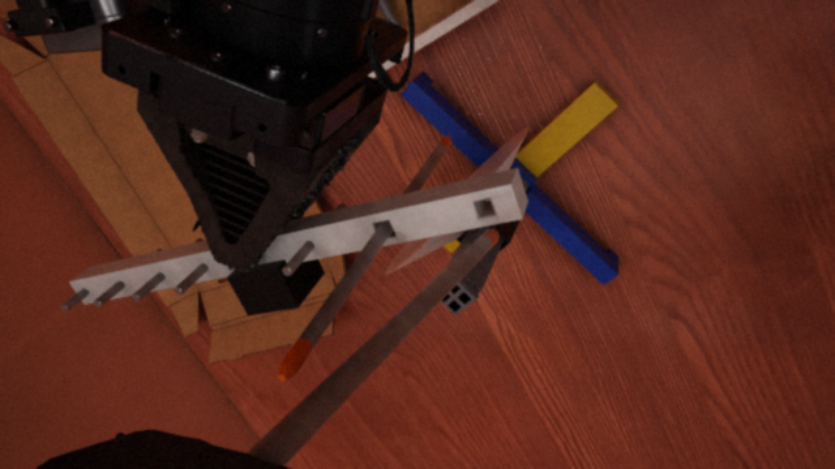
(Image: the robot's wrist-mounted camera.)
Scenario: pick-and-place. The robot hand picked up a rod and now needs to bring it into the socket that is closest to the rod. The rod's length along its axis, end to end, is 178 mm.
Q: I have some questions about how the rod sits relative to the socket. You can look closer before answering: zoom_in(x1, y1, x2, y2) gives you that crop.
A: zoom_in(410, 190, 550, 330)
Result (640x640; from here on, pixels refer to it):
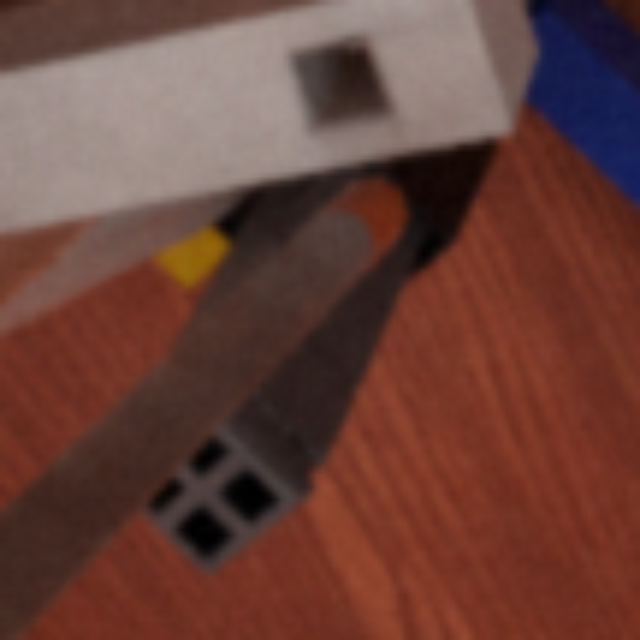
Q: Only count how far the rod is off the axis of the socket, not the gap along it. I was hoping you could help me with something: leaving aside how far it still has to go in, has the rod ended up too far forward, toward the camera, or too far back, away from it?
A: back
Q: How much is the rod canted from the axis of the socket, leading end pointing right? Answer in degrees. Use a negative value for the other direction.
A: 8
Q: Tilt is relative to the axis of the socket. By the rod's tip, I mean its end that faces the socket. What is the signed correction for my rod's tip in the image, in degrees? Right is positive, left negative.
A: -8°
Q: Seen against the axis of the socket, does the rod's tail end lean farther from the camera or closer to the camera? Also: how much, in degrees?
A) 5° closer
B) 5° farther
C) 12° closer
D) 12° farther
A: C
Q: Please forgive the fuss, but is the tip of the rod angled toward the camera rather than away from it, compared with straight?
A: No
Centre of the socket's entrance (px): (338, 86)
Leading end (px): (386, 198)
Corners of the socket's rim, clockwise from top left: (287, 58), (364, 40), (389, 113), (312, 130)
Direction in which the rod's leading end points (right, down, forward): [0.35, -0.24, 0.91]
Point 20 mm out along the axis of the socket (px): (281, 208)
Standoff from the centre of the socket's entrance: 2.5 mm
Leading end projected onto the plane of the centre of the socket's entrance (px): (392, 183)
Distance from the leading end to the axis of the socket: 9.0 mm
